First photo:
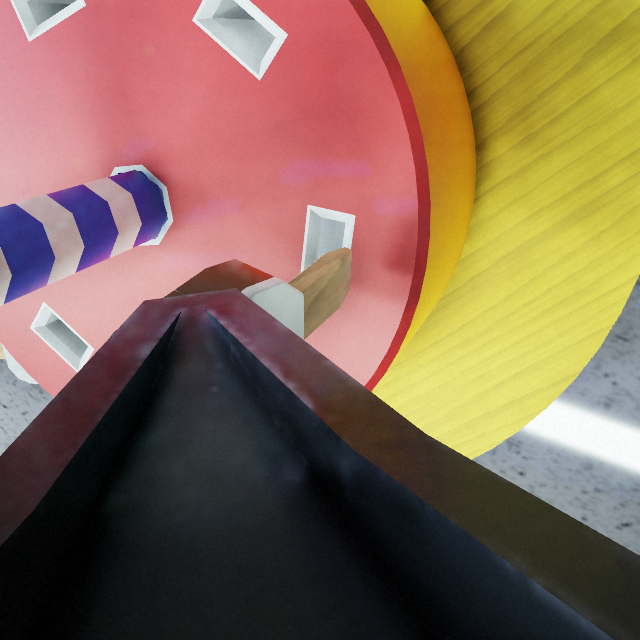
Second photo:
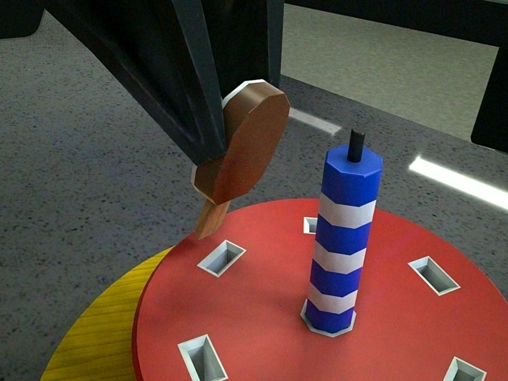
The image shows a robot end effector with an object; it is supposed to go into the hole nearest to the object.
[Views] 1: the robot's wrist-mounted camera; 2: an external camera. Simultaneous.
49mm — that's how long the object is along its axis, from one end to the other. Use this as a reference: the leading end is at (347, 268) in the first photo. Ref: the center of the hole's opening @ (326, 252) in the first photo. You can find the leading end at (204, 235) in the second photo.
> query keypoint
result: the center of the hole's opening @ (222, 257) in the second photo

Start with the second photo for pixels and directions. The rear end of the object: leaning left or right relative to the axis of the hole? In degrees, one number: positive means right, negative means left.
20
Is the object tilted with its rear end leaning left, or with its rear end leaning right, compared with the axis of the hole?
Right
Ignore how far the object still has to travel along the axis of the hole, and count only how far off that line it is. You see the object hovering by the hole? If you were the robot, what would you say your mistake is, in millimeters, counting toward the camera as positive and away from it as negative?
-3 mm
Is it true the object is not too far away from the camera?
No
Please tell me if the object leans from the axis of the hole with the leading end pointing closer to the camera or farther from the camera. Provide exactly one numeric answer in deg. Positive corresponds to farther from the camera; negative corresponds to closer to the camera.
-5
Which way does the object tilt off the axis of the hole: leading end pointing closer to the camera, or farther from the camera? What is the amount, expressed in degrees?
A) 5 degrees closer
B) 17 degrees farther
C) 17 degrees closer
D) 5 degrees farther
A
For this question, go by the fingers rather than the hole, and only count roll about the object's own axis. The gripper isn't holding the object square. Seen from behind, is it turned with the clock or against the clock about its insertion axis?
It's turned with the clock.
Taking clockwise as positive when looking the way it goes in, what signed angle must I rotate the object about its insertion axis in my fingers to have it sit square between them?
-2°
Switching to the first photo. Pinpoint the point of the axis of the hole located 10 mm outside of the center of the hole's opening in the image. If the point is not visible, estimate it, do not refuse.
(300, 270)
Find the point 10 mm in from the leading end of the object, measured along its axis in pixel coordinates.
(307, 302)
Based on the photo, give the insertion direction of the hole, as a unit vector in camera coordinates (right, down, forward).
[0.38, -0.34, 0.86]
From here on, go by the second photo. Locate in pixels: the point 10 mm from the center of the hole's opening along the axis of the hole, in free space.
(221, 232)
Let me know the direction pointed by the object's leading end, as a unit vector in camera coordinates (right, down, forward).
[-0.36, 0.81, 0.47]
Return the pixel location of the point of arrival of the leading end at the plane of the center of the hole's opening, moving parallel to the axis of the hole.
(205, 250)
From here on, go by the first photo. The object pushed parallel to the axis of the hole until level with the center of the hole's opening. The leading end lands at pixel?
(361, 257)
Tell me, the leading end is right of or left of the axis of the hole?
Right
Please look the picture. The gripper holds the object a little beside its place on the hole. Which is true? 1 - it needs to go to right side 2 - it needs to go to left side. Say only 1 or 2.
2
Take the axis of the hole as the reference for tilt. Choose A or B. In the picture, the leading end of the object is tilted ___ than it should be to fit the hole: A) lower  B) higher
B
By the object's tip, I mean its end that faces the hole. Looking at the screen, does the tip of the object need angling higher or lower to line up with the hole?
Lower
